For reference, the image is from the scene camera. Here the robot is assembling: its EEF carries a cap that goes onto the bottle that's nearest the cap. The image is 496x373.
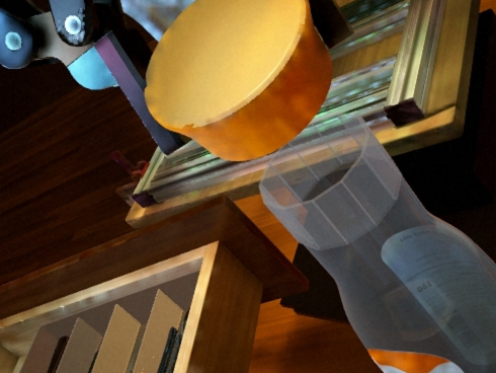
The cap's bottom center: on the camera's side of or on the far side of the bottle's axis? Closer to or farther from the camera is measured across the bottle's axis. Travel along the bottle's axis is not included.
camera's side
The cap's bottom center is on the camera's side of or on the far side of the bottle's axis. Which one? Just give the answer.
camera's side
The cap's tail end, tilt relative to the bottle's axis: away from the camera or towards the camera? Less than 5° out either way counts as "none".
towards
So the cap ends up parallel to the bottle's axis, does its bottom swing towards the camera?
yes
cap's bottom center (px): (262, 95)
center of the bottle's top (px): (312, 158)
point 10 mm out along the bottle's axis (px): (294, 137)
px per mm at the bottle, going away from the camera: 1.6
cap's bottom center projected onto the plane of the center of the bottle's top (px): (316, 162)
